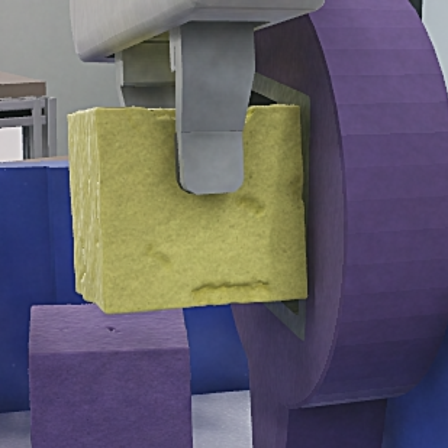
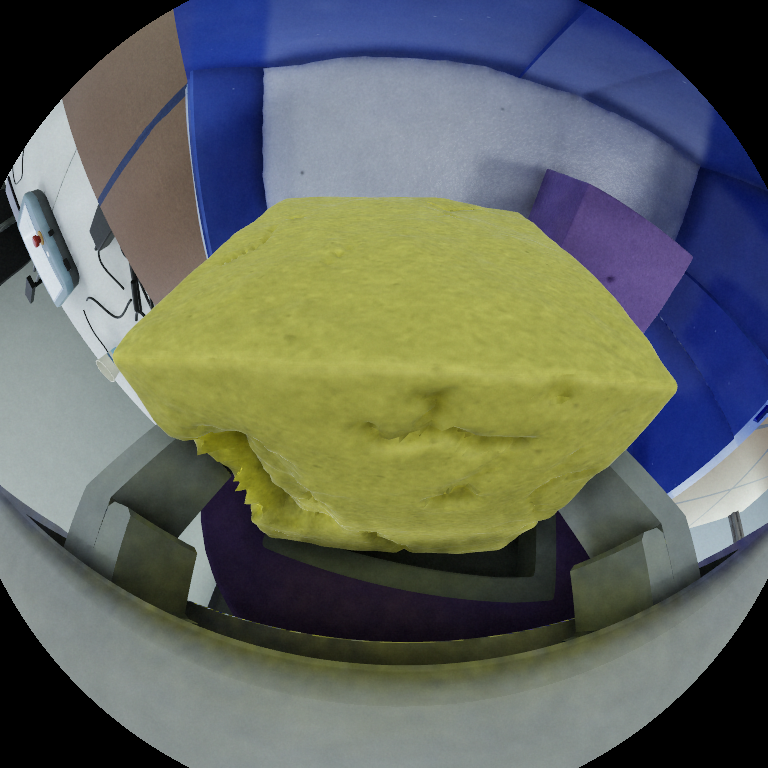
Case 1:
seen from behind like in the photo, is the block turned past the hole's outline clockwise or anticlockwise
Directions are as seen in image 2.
anticlockwise
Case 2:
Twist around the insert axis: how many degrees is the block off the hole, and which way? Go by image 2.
10.2°, counterclockwise
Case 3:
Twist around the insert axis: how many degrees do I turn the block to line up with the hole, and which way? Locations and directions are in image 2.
10.2°, clockwise
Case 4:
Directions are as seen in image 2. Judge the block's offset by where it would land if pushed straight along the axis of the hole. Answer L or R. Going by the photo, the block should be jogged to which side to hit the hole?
R
